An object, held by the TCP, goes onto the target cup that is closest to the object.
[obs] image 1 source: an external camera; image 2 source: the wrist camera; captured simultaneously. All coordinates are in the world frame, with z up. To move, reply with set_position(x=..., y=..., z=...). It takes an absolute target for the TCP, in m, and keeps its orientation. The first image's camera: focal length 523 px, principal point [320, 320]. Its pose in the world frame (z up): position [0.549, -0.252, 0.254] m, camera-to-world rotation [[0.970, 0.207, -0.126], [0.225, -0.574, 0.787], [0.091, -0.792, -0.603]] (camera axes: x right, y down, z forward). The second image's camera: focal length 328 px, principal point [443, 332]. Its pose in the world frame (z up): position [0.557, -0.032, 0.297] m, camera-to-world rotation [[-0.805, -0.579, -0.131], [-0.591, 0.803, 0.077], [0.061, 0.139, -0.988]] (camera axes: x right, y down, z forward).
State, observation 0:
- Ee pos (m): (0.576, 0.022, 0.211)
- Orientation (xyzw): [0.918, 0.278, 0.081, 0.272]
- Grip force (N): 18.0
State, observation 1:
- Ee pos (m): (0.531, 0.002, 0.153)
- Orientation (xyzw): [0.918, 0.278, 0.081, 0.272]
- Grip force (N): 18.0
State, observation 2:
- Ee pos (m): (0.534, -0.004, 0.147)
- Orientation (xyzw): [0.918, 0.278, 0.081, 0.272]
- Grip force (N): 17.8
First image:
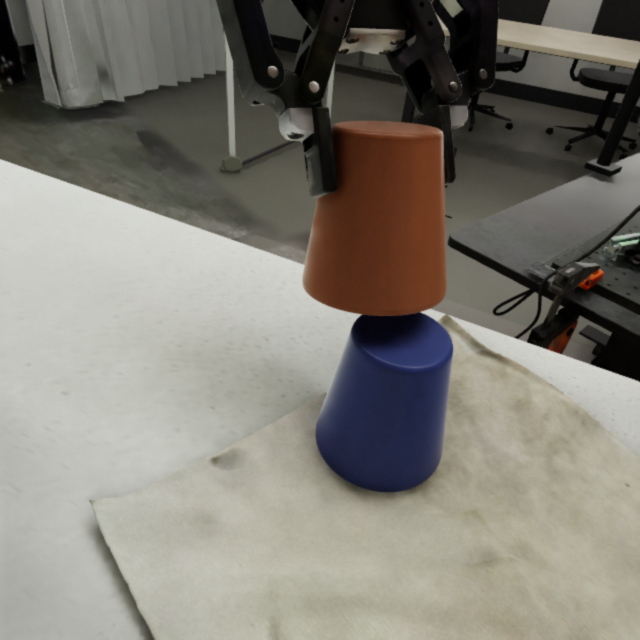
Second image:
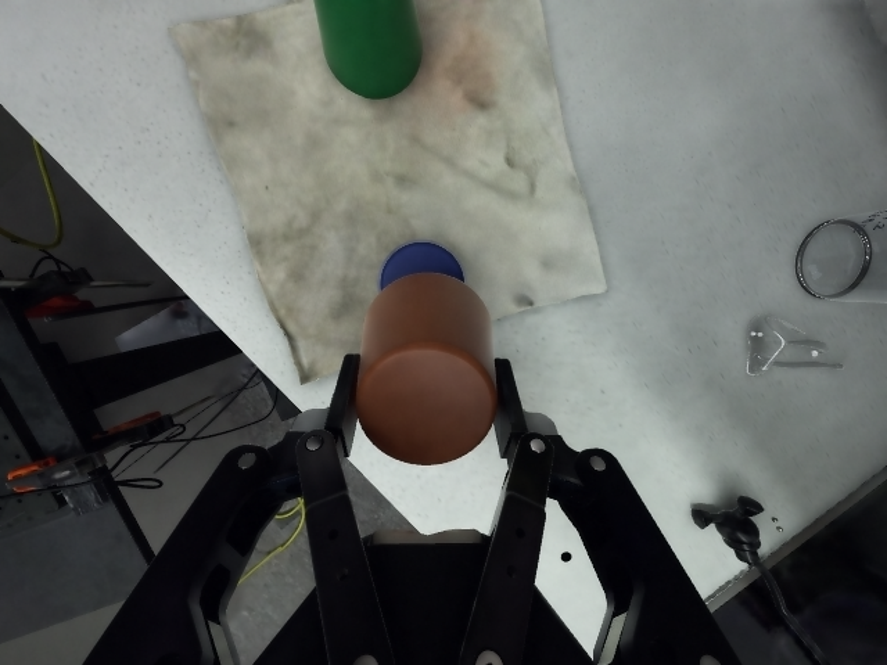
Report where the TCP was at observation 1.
(0.531, 0.002, 0.153)

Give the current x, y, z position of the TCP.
(0.534, -0.004, 0.147)

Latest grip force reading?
17.8 N
